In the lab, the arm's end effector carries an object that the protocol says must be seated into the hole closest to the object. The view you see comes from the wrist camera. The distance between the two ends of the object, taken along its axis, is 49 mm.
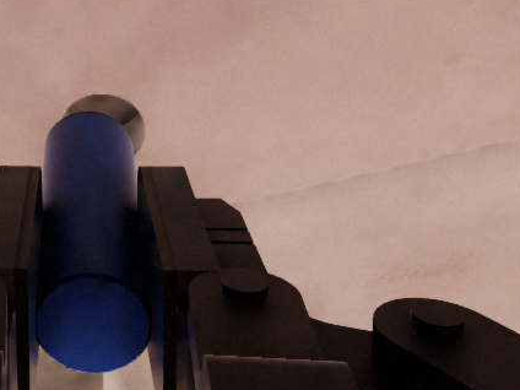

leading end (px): [88, 150]
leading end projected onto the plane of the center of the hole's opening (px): [89, 97]
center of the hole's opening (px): [102, 131]
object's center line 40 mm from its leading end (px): [91, 283]
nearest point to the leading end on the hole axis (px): [102, 185]

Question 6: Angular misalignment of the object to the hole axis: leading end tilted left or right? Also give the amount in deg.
left, 1°

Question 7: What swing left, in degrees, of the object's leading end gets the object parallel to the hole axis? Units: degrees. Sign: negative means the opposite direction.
-1

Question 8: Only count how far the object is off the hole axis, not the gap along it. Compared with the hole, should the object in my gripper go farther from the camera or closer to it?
It should go farther from the camera.

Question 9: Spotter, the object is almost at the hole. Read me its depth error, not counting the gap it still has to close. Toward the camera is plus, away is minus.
+8 mm
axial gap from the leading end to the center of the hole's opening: 18 mm

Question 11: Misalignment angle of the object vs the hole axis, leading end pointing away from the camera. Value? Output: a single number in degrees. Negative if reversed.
7

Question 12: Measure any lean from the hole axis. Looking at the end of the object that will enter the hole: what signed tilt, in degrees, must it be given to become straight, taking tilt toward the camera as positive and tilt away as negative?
7°
